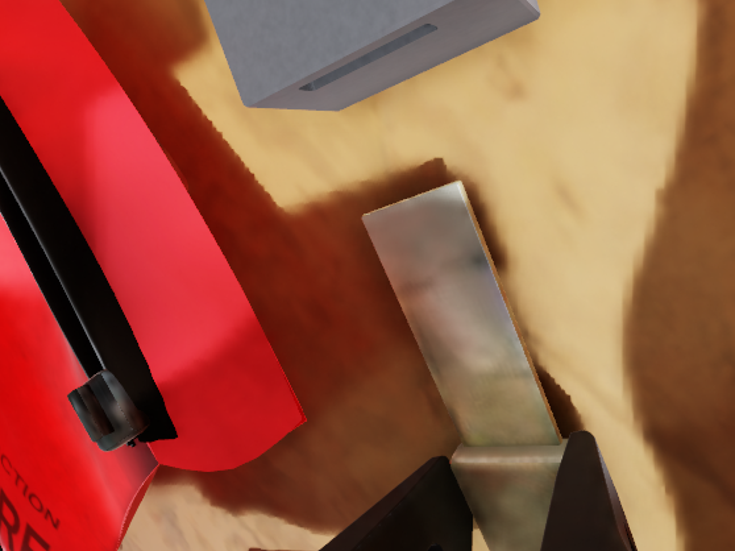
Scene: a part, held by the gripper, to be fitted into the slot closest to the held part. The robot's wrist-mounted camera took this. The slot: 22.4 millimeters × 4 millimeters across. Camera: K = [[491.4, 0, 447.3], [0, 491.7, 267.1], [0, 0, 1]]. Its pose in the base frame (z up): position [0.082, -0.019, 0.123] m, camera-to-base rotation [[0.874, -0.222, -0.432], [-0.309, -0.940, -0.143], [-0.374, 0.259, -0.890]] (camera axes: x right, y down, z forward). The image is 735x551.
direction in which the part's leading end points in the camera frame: [-0.37, -0.90, -0.23]
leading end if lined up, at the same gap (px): (410, 197)
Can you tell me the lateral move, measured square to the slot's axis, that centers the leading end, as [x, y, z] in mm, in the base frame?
[3.8, 0.0, 6.2]
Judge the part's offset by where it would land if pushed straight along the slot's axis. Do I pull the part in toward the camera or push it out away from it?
Pull it in toward the camera, 7.3 mm.
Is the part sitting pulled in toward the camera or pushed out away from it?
Pushed out away from the camera, 7.3 mm.
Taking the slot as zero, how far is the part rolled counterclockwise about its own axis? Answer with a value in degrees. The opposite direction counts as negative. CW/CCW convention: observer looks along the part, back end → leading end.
6.4
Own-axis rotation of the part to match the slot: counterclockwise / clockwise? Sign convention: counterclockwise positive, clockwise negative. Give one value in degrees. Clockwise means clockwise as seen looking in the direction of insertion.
-6.4
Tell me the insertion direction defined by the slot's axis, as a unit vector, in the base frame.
[0.00, 1.00, 0.00]
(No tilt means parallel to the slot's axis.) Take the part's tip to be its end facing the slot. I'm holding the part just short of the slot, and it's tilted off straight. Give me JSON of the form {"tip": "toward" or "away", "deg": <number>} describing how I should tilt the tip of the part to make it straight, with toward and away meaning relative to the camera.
{"tip": "away", "deg": 4.8}
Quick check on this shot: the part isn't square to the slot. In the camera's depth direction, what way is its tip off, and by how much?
Toward the camera, 4.8°
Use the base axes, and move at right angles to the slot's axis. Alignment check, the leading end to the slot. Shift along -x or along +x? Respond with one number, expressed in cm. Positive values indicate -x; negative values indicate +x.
-0.38
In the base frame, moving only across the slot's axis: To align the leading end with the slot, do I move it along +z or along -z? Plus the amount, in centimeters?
+z, 0.62 cm
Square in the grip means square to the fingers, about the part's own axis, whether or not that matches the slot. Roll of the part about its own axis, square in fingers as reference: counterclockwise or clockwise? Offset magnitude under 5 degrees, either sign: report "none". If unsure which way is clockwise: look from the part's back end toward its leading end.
counterclockwise
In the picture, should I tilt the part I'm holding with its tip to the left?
No
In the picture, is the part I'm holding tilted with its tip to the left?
Yes
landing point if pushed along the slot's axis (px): (366, 74)
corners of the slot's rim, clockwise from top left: (296, 89), (427, 22), (439, 28), (313, 91)
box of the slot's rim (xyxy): [296, 22, 439, 91]
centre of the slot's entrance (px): (364, 60)
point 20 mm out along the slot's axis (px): (410, 197)
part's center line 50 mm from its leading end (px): (514, 452)
